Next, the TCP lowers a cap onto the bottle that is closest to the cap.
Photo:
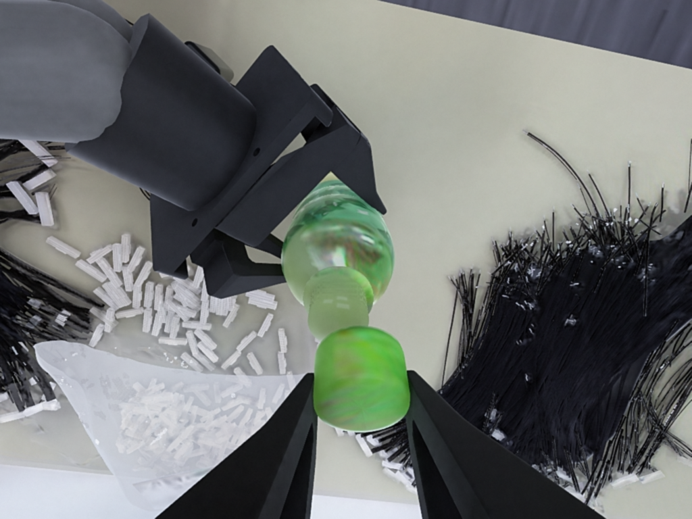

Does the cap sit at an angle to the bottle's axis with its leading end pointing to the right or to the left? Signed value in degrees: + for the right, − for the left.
0.4
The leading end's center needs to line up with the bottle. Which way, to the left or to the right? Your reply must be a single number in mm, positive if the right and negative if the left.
-7
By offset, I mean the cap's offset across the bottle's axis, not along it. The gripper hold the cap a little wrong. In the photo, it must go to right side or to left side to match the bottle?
Left side
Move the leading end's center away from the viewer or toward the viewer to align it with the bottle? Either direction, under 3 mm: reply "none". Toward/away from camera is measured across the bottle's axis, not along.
none
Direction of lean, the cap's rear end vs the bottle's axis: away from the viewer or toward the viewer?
away
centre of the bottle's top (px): [338, 321]
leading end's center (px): [359, 356]
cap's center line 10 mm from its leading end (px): [360, 381]
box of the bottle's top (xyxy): [307, 294, 369, 346]
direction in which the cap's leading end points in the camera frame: [-0.01, -0.57, 0.82]
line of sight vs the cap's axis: 50.8°
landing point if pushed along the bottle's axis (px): [356, 322]
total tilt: 11.4°
